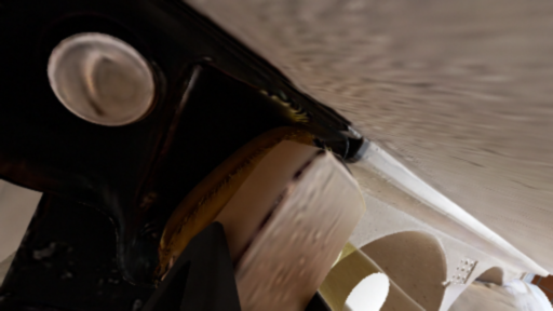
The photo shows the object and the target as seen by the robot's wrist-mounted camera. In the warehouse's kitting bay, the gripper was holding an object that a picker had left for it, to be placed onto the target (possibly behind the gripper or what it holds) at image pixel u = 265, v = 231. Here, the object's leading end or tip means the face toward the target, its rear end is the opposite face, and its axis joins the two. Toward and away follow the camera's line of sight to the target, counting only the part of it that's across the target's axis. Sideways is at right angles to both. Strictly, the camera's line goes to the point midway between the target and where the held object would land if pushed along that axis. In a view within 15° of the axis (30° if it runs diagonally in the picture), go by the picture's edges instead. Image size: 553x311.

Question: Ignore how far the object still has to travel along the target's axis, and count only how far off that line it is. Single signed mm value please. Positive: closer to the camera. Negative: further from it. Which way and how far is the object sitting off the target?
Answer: 8.7

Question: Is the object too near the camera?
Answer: Yes

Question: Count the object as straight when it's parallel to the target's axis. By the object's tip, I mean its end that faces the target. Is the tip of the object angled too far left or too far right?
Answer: Too far left

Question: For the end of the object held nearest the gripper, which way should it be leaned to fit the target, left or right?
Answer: left

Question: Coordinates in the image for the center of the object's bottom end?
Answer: [262, 226]

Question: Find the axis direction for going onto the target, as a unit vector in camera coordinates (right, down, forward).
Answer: [-0.39, -0.23, 0.89]

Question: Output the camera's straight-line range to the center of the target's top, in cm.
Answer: 10.7 cm

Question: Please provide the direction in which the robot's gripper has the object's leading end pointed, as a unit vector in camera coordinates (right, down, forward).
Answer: [-0.44, -0.17, 0.88]

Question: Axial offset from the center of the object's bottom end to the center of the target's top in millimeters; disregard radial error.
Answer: 5.7 mm

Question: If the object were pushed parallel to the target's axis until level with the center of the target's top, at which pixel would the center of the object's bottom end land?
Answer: [259, 219]

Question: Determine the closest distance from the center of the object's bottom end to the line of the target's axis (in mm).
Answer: 8.7 mm
